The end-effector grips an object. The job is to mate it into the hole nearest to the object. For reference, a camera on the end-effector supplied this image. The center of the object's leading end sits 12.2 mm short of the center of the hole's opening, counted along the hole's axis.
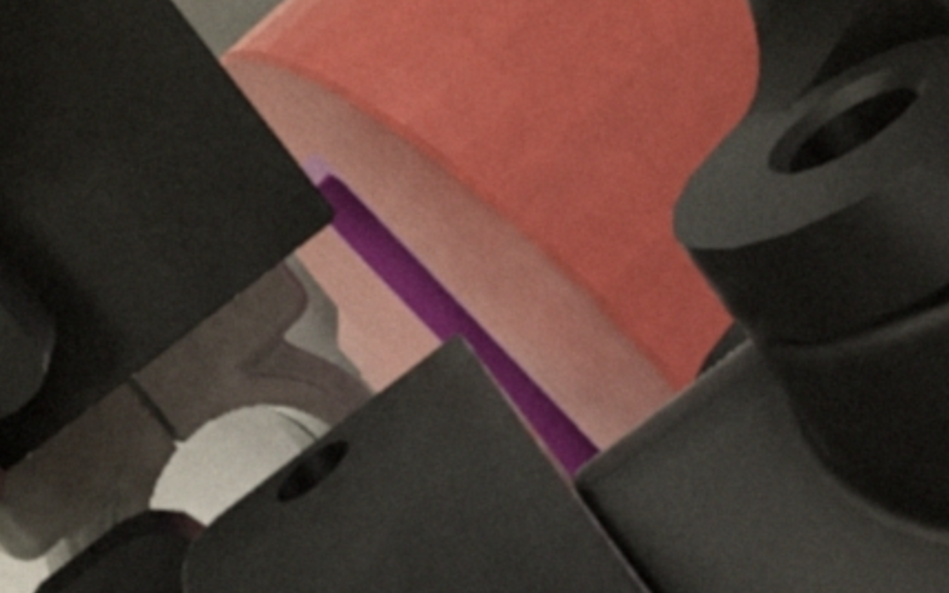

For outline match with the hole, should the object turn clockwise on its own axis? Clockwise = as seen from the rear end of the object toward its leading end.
No
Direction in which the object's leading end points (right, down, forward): [0.66, -0.64, 0.39]

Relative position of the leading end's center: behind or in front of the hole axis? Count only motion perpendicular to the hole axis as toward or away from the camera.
In front
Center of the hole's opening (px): (484, 359)
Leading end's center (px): (374, 395)

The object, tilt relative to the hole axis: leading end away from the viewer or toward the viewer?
Away

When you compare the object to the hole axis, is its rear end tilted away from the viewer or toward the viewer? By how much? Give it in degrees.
Toward, 10°
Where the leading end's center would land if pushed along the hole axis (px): (453, 314)
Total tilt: 10°
